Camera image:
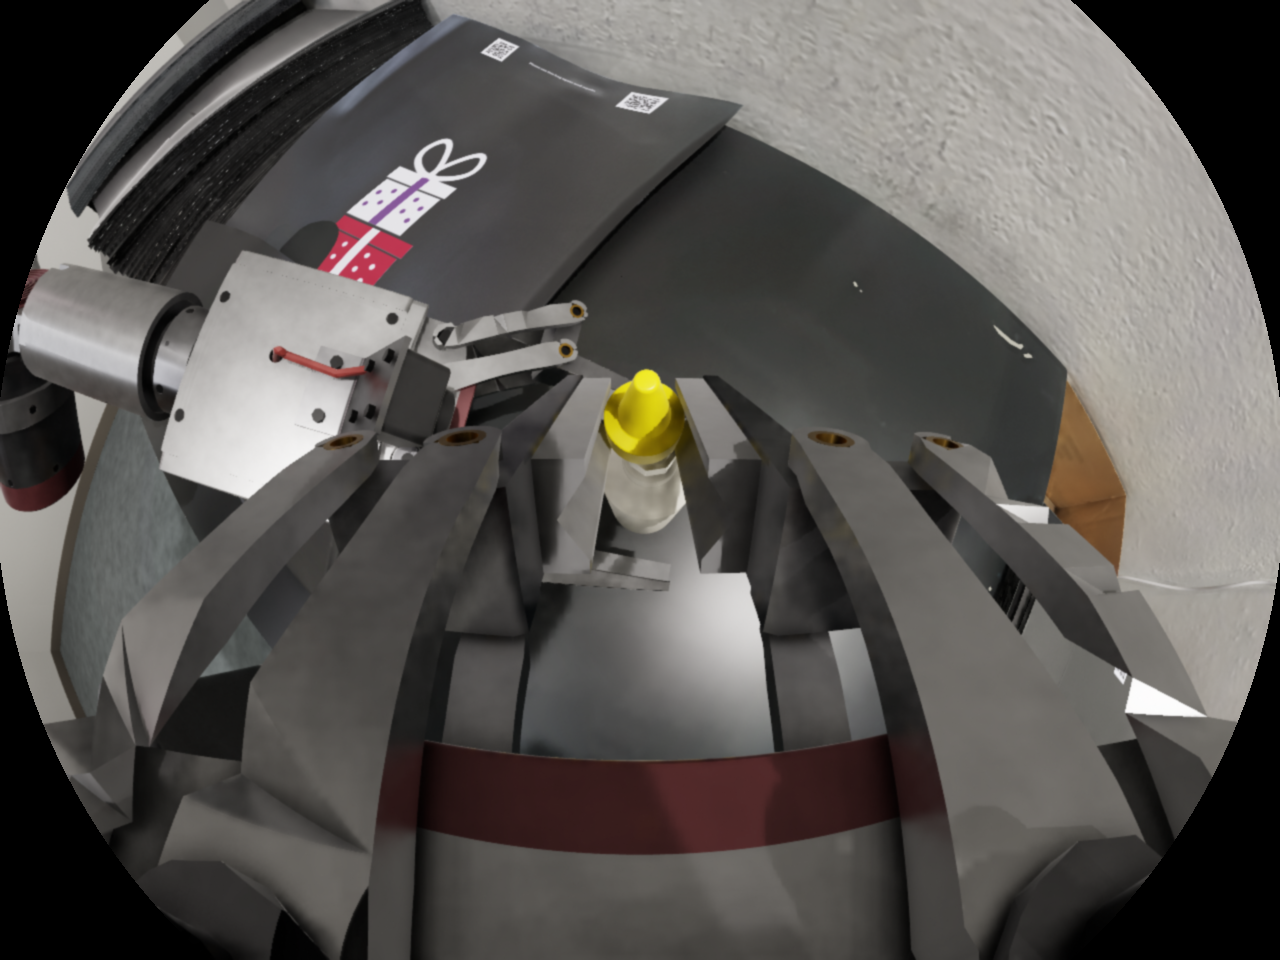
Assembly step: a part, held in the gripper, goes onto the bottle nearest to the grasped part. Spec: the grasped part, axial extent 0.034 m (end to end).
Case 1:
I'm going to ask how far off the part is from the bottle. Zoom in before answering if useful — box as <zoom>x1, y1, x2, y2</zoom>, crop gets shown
<zoom>560, 350, 730, 520</zoom>
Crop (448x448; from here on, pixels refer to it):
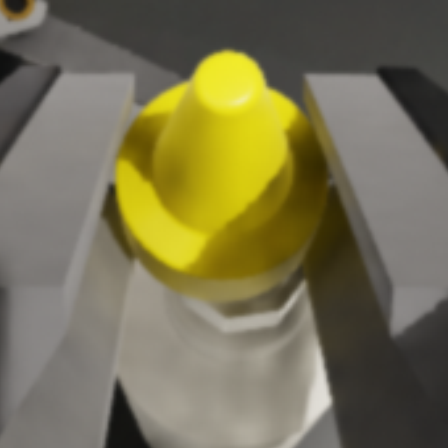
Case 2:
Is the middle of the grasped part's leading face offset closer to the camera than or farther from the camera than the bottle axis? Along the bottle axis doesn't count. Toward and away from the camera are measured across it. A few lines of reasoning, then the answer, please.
Leading end at (219, 207), bottle at (243, 249)
Gap along the axis ≈ 8.5 mm
Pushed straight on, it lands at (218, 230)
Its miss has a component of 16.7 px farther from the camera
Scale that way ≈ 8.87 px/mm
Offset = 16.7 / 8.87 = 1.9 mm
Answer: farther
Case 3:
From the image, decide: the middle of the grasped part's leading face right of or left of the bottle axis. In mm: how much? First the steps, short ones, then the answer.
Leading end at (219, 207), bottle at (243, 249)
Gap along the axis ≈ 8.5 mm
Pushed straight on, it lands at (218, 230)
Its miss has a component of 27.1 px left
Scale that way ≈ 9.2 px/mm
Offset = 27.1 / 9.2 = 2.9 mm
Answer: left, 2.9 mm
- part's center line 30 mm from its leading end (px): (227, 99)
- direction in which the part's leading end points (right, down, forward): [-0.01, 0.17, 0.99]
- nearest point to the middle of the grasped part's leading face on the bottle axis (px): (246, 228)
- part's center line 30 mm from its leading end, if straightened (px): (227, 97)
